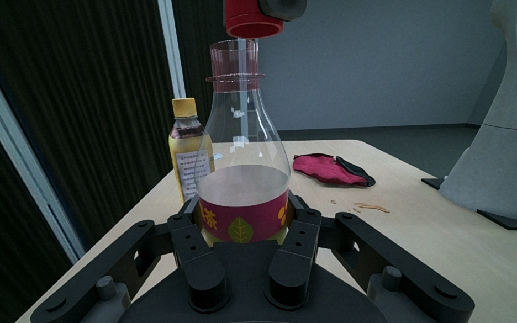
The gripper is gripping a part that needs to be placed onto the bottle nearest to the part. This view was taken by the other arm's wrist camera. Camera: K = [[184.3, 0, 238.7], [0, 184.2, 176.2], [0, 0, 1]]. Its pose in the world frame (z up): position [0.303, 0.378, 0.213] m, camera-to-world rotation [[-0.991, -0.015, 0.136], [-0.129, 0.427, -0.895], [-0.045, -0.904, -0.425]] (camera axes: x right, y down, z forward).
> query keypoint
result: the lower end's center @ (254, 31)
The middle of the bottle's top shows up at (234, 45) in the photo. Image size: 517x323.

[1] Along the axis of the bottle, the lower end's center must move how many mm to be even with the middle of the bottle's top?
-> 6.2 mm

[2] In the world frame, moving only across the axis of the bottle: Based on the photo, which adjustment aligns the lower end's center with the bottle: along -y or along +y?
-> +y

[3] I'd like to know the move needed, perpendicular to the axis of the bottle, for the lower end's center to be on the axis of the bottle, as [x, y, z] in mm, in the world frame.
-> [10.2, 5.1, 0.0]

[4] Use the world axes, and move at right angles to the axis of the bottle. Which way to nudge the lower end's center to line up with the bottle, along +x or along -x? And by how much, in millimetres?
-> +x, 10.2 mm

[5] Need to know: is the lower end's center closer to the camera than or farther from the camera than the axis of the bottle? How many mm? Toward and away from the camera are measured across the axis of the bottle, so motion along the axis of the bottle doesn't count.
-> Unclear from this view: somewhere between 2.0 mm closer and 9.0 mm farther. I'd look again from closer, or from another side.

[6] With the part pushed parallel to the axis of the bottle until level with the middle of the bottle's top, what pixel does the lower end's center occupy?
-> (254, 45)

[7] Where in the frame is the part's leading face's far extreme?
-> (253, 38)

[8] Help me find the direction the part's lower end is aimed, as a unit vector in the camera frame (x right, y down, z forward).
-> [0.02, 0.91, 0.42]

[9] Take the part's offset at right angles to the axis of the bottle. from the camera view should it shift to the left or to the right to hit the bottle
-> to the left

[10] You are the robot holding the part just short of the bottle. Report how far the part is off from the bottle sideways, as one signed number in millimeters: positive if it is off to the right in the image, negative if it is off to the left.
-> +10.7 mm

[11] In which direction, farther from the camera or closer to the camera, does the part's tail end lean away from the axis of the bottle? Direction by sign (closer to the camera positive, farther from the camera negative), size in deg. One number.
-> -0.2

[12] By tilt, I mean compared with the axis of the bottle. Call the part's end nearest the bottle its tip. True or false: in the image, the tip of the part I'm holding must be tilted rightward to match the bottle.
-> True

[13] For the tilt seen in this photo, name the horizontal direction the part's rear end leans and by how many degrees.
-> Right, 1.7°
